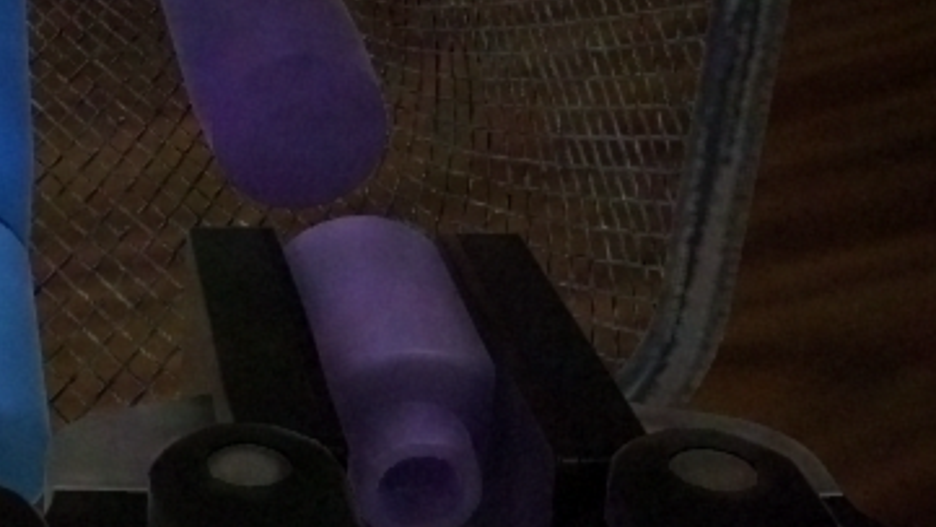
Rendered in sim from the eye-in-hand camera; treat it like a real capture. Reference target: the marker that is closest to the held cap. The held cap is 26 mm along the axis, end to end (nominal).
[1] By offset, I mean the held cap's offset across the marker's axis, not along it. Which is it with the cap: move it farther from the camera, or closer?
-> Move it closer to the camera, 5.9 mm.
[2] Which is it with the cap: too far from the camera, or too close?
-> Too far from the camera, 5.9 mm.
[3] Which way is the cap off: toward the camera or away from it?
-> Away from the camera, 5.9 mm.
